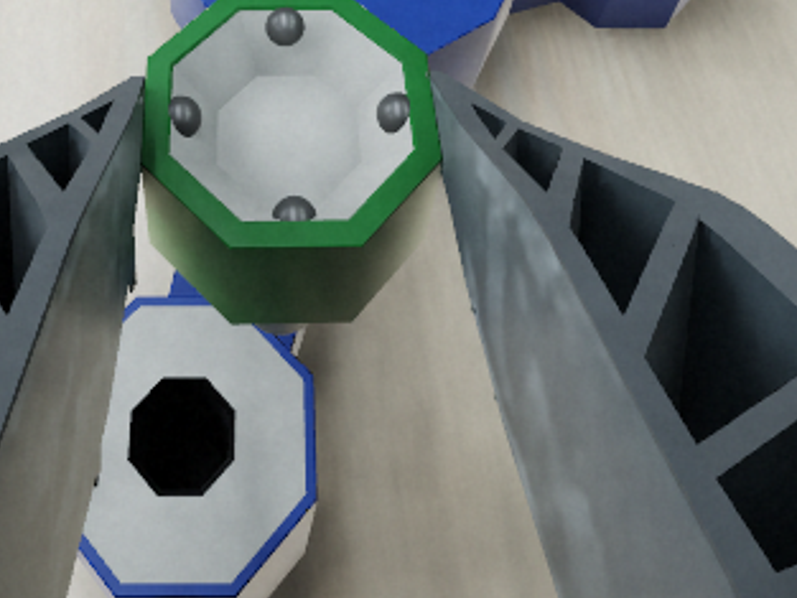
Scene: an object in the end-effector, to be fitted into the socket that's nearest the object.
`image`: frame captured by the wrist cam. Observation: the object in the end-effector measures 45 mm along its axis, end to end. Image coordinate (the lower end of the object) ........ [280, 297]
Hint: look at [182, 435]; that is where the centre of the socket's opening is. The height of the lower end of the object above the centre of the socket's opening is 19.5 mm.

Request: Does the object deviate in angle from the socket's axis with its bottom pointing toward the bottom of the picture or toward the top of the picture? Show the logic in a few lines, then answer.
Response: Bottom at [280, 297]
30 mm back along its center line: [286, 179]
If it were straight, that would be at [287, 204]
The difference has a component of 25.1 px toward the top of the picture
At about 8.86 px/mm, that's 25.1 / 8.86 = 2.8 mm
Its tail end leans asin(2.8 / 30) = 5° that way, so its bottom points toward the bottom of the picture
So: Down

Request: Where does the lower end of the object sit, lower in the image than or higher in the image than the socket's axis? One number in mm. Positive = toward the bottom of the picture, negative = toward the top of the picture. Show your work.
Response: Bottom at [280, 297], socket at [182, 435]
Gap along the axis ≈ 19.5 mm
Pushed straight in, it lands at [276, 344]
Its miss has a component of 91.2 px toward the top of the picture
Scale that way ≈ 7.94 px/mm
Offset = 91.2 / 7.94 = 11.5 mm
So: -11.5

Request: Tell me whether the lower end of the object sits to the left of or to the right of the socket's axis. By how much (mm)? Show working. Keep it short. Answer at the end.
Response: Bottom at [280, 297], socket at [182, 435]
Gap along the axis ≈ 19.5 mm
Pushed straight in, it lands at [276, 344]
Its miss has a component of 92.7 px to the right
Scale that way ≈ 7.23 px/mm
Offset = 92.7 / 7.23 = 12.8 mm
So: Right, 12.8 mm

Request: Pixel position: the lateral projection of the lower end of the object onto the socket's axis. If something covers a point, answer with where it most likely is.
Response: [176, 395]
